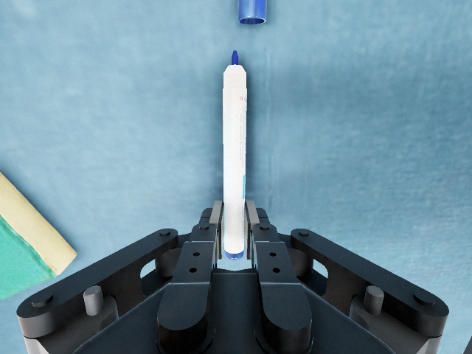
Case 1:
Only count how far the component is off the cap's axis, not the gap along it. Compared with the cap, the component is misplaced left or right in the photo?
Left
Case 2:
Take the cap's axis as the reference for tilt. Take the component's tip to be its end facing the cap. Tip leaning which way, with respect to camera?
Away from the camera.
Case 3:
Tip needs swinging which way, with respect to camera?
Toward the camera.
